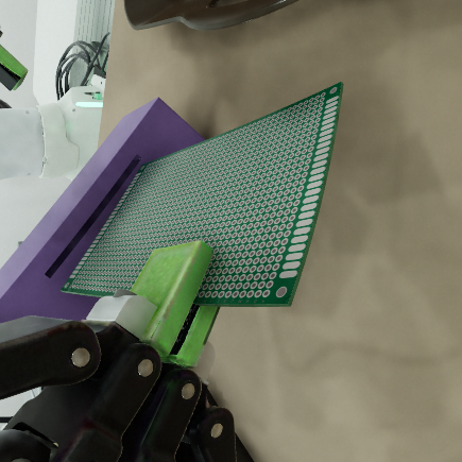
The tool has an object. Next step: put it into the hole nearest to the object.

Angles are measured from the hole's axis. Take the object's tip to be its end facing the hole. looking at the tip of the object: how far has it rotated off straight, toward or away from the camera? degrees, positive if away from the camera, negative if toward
-10.9°
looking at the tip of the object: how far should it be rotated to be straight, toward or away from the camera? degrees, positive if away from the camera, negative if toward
+10.9°
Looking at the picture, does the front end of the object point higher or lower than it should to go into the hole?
lower
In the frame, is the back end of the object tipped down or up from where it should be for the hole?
up
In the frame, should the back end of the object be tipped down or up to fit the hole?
down
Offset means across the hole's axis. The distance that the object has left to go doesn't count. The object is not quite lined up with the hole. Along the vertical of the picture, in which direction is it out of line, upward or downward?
Downward
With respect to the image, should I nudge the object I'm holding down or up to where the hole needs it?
up
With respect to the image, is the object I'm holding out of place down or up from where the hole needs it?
down
